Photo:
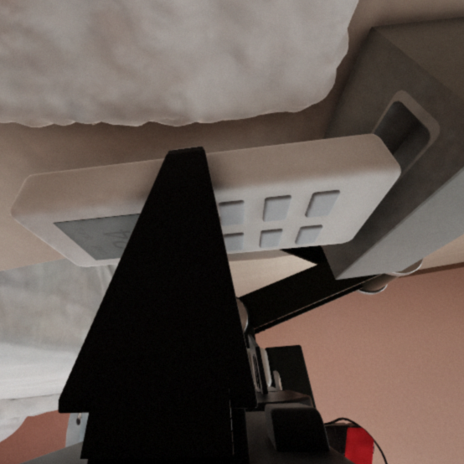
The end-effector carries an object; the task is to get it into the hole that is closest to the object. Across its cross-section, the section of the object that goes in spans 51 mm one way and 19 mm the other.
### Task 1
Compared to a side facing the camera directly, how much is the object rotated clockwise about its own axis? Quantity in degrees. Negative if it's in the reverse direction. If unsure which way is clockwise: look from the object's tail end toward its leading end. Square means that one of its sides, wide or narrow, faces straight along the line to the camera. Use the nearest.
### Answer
-36
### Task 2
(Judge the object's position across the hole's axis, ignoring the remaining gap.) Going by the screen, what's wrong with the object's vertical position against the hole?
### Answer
It's low
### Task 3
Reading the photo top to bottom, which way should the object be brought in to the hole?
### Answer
Toward the top
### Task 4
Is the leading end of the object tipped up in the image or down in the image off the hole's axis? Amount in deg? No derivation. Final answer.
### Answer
Down, 1°
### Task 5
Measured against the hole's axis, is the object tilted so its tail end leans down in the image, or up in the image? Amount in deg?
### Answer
Up, 1°
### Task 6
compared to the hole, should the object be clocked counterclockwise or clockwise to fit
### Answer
clockwise
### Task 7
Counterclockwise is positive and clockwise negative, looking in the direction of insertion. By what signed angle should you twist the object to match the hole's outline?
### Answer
-2°
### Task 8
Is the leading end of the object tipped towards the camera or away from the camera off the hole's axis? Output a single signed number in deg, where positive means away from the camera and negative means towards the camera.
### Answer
-5
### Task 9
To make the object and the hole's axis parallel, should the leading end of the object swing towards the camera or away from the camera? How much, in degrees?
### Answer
Away, 5°
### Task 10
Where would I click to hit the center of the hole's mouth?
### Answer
[372, 171]
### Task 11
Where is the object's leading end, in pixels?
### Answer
[365, 195]
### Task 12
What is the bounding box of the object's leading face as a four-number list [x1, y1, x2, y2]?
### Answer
[339, 133, 408, 241]
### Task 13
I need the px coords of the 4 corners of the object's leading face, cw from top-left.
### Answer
[381, 133], [408, 170], [353, 241], [339, 210]
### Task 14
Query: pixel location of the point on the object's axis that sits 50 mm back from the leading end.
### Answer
[243, 207]
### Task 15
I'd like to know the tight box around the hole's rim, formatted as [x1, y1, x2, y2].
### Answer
[336, 96, 434, 225]
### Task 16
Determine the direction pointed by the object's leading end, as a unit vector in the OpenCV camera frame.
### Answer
[0.99, -0.10, -0.07]
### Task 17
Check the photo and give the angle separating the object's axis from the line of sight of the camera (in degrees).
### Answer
61°
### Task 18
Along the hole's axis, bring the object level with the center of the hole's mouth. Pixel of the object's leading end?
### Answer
[374, 193]
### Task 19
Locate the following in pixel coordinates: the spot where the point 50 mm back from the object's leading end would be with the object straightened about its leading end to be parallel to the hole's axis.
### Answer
[245, 210]
